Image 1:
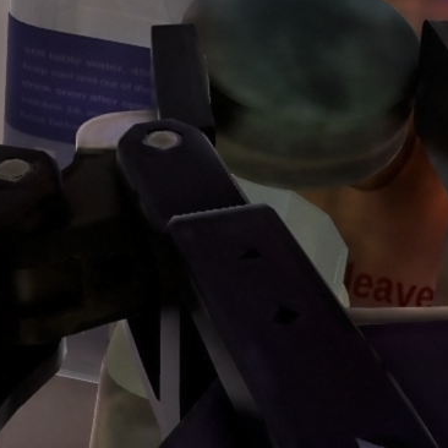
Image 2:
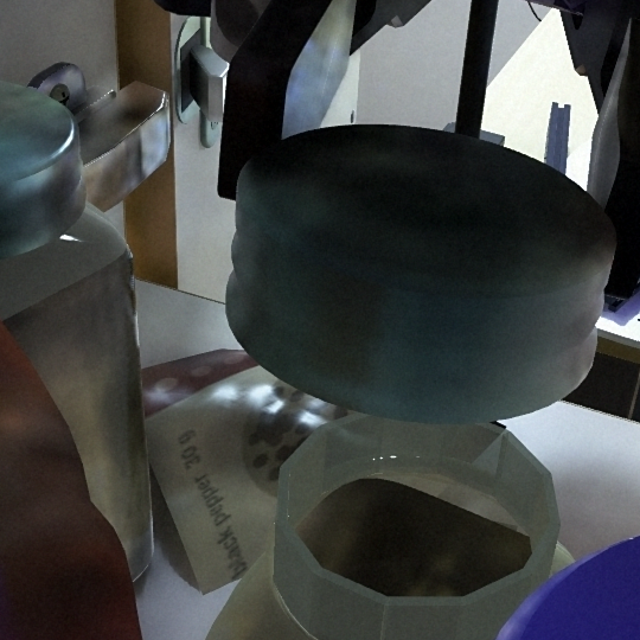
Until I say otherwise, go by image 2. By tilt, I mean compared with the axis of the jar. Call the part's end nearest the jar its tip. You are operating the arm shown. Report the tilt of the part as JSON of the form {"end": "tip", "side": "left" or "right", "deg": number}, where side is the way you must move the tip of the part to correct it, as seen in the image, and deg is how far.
{"end": "tip", "side": "right", "deg": 2.5}

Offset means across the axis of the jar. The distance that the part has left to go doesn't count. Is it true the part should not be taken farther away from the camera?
No

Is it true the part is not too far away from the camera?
Yes

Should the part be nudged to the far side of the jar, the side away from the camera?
Yes

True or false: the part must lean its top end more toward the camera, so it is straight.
True

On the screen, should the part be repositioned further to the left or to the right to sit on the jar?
It should be repositioned further to the right.

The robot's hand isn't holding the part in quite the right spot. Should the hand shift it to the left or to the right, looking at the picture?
It should shift it to the right.

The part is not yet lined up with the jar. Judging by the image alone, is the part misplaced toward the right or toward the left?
Toward the left
